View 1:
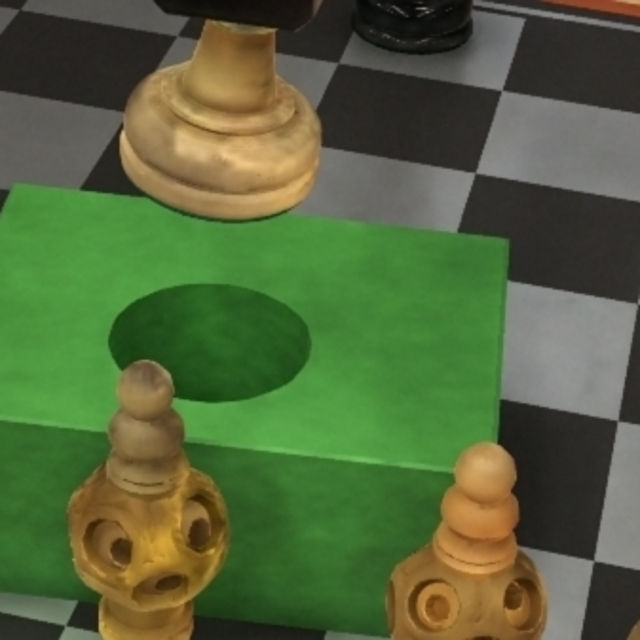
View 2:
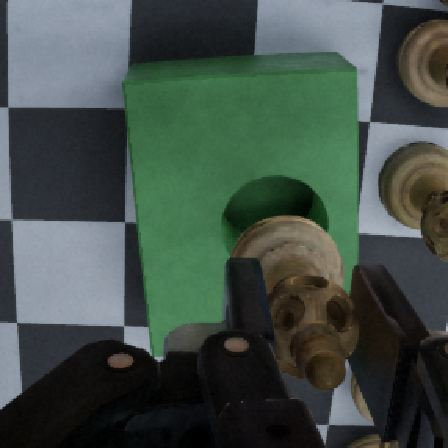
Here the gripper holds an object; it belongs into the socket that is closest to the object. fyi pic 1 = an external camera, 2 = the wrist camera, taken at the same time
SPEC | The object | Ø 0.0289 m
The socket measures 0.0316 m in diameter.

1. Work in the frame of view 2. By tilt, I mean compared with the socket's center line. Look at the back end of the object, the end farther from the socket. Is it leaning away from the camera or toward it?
Toward it

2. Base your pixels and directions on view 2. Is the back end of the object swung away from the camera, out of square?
No

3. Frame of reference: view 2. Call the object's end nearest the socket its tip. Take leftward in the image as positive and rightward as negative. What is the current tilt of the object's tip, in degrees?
2°

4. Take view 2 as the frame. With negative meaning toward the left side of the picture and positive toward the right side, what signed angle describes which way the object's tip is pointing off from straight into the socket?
-2°

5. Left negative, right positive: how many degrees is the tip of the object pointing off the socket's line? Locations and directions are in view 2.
-2°
